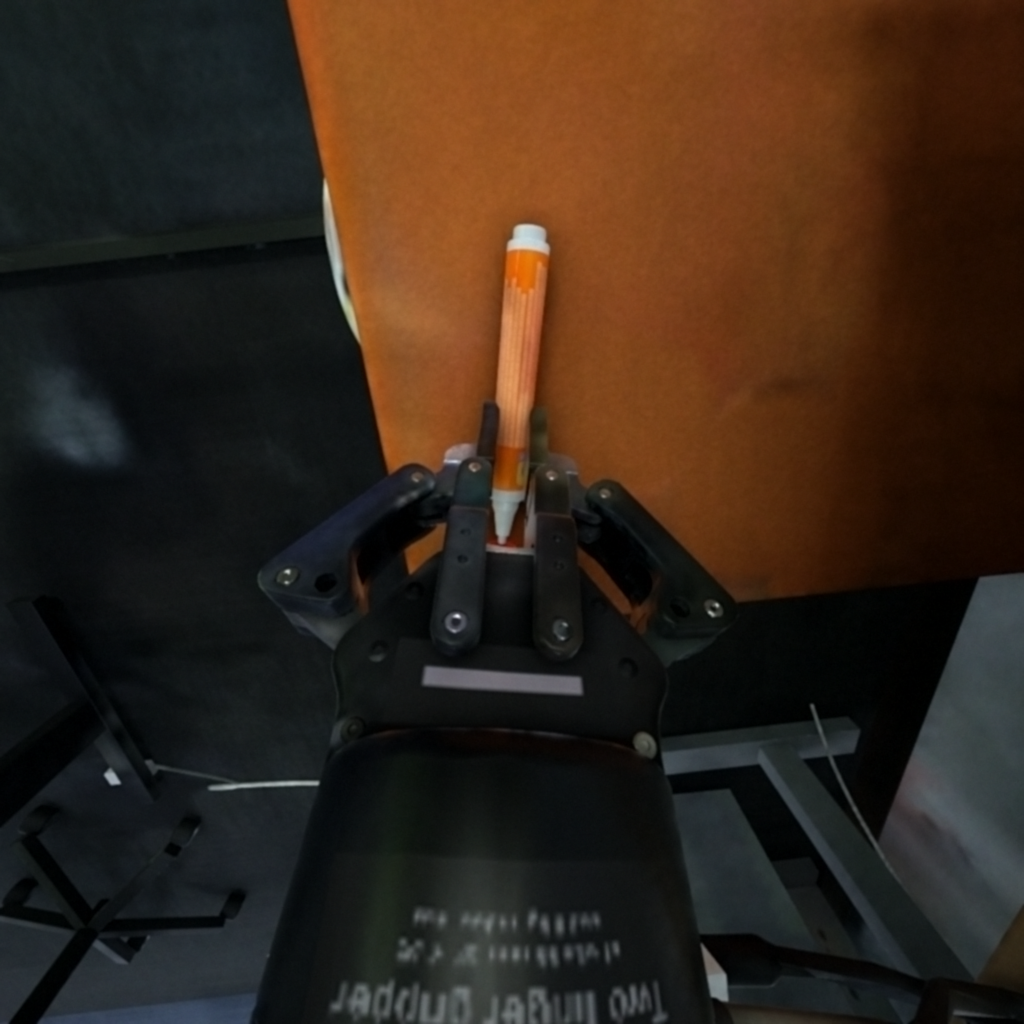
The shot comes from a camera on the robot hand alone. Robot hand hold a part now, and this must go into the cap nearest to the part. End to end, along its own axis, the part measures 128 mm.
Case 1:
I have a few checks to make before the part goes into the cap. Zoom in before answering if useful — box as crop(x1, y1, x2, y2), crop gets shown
crop(440, 470, 540, 570)
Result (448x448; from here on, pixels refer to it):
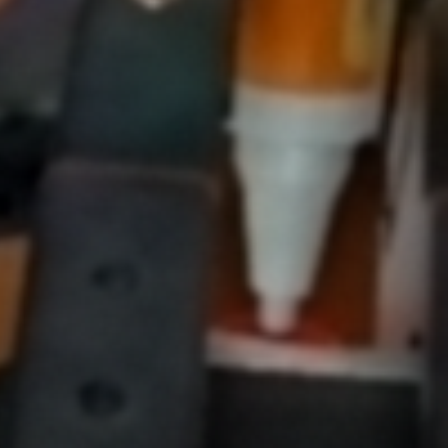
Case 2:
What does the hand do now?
It's lined up and straight, so slide it straight in.
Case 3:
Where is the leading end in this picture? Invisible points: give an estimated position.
[277, 329]
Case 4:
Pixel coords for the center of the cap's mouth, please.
[275, 344]
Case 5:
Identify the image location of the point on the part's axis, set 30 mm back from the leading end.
[300, 64]
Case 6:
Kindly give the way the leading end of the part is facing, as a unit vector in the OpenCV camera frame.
[-0.09, 0.93, 0.35]
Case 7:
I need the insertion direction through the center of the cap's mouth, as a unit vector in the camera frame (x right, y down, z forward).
[-0.10, 0.93, 0.34]
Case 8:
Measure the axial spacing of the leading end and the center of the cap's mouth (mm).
3 mm
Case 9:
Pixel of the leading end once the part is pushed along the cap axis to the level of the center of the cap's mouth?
[274, 350]
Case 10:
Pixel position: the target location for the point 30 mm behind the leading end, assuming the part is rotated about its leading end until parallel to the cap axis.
[303, 63]
